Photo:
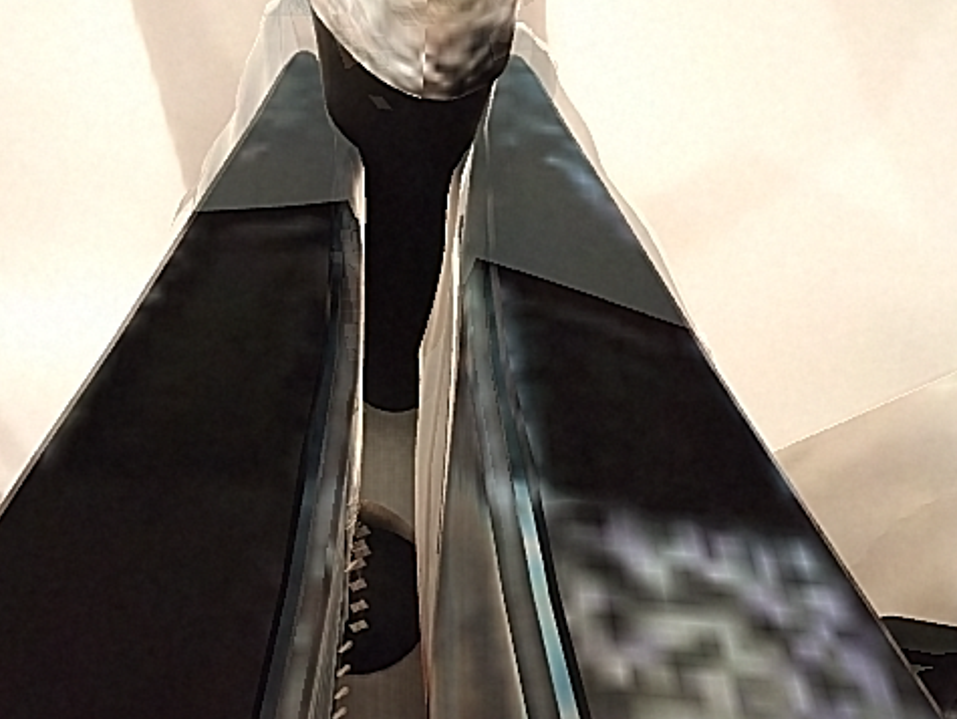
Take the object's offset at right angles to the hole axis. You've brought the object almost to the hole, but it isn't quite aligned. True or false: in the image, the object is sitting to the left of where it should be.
False

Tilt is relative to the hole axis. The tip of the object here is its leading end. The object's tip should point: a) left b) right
b

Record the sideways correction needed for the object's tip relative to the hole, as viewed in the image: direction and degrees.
Right, 5°

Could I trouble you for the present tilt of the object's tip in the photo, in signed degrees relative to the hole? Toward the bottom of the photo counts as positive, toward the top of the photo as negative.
+17°

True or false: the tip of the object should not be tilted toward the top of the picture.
False

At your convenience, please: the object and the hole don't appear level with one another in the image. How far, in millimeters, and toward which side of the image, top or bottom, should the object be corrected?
Toward the bottom, 8.0 mm

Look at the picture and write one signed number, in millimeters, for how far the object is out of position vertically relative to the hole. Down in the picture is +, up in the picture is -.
-8.0 mm
